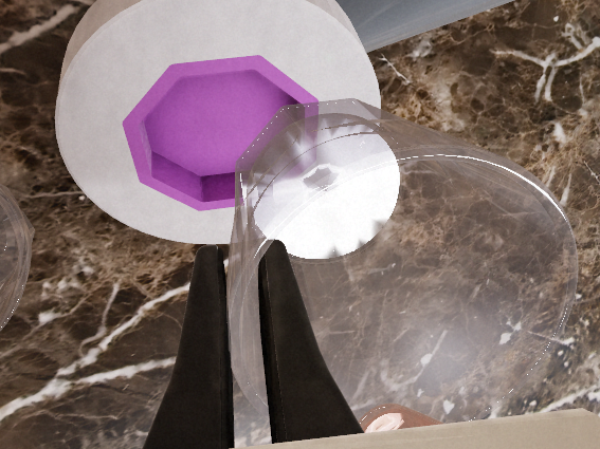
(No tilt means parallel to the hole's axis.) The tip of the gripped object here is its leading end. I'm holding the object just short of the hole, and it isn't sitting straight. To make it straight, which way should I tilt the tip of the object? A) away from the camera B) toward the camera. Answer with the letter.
B

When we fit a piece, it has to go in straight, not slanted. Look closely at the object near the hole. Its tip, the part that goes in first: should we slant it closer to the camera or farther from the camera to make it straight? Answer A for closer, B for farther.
A

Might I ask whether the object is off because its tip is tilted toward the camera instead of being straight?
No

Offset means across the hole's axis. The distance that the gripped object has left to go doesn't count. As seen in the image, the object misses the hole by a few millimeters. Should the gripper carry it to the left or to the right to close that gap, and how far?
To the left, 33.2 mm

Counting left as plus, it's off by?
-33.2 mm

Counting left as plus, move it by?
33.2 mm
